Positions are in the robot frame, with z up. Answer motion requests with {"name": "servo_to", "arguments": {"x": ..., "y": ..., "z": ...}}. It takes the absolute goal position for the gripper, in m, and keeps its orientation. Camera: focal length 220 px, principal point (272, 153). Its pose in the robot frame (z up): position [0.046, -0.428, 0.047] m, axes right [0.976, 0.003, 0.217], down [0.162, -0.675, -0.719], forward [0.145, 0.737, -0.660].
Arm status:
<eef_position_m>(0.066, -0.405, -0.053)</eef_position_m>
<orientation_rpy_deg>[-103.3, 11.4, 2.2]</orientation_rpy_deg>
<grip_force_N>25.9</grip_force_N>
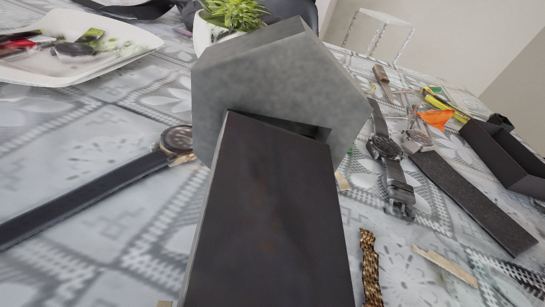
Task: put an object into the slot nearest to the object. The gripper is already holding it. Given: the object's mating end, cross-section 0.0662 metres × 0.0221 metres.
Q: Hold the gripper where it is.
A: {"name": "servo_to", "arguments": {"x": 0.066, "y": -0.405, "z": -0.053}}
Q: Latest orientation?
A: [-103.3, 11.4, 2.2]
